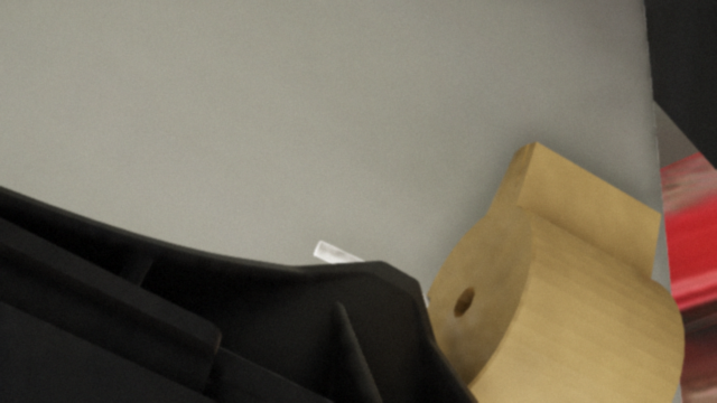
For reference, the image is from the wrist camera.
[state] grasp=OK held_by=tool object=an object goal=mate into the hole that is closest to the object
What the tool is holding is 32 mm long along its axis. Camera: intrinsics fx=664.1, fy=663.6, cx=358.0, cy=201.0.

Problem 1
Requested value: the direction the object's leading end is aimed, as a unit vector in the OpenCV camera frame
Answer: [0.85, 0.47, 0.23]

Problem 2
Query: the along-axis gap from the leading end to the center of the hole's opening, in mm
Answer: 5 mm

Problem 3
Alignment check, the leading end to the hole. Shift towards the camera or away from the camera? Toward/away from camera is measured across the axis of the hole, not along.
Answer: Towards

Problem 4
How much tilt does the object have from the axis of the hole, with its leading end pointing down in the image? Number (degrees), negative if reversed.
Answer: 1

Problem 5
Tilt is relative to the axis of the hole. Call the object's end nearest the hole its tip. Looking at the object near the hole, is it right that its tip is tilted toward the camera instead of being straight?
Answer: No

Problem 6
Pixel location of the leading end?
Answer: [426, 304]

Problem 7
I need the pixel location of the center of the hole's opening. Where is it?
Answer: [464, 302]

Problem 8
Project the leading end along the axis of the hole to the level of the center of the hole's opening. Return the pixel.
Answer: [442, 312]
